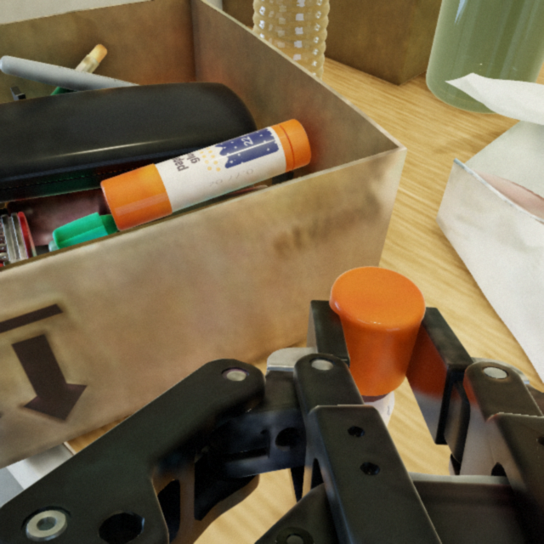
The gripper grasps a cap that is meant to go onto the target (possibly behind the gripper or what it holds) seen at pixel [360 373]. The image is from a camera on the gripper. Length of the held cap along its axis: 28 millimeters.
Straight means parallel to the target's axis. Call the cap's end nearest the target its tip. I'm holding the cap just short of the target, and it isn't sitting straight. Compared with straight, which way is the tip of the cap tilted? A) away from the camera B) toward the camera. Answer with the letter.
B
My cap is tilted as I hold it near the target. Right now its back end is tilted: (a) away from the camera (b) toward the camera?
a
